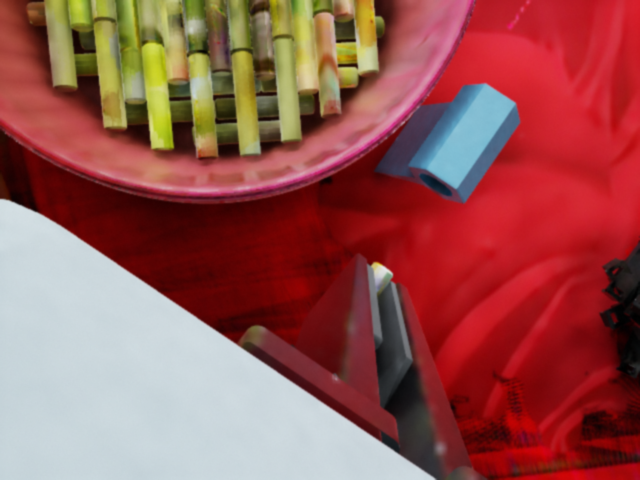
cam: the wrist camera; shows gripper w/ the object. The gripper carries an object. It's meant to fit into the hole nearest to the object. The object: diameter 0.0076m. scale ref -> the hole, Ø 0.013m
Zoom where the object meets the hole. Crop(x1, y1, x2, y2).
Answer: crop(340, 150, 510, 320)
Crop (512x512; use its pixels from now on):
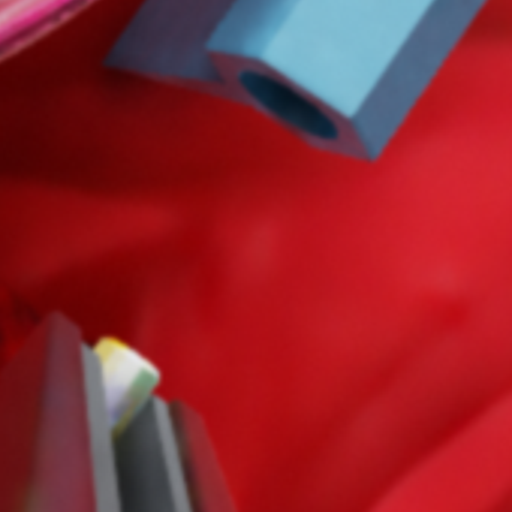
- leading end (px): [134, 353]
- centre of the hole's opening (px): [287, 105]
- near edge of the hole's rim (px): [296, 92]
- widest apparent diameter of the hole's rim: 118 px
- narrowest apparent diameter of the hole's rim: 30 px
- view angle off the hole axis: 76°
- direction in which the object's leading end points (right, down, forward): [0.58, -0.81, 0.02]
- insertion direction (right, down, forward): [0.57, -0.82, 0.04]
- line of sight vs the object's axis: 87°
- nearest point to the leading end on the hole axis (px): [120, 346]
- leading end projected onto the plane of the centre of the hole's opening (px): [304, 108]
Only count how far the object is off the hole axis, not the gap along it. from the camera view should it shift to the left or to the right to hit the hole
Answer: to the left
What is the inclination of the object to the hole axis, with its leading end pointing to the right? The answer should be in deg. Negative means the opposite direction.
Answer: +1
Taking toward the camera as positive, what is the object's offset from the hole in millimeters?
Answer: 2.7 mm
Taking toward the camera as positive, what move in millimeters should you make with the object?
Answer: -2.7 mm
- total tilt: 2°
